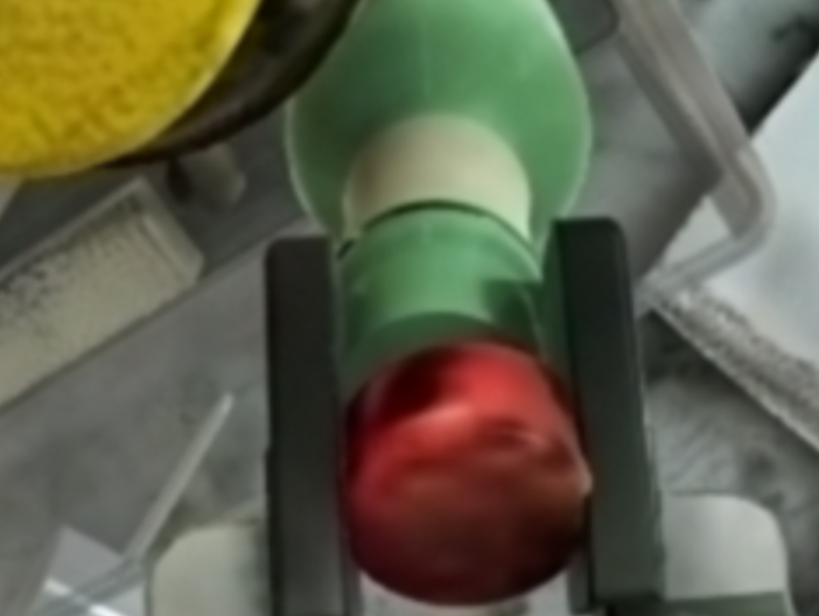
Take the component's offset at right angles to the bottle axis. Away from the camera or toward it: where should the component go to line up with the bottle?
Toward it
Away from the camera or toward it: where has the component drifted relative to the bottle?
Away from it
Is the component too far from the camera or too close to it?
Too far from the camera, by 1.6 mm.
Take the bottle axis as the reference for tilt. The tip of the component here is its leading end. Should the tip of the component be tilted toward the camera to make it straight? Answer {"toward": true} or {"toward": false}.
{"toward": false}
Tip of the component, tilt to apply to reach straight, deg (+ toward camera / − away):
-10°
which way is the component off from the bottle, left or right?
right
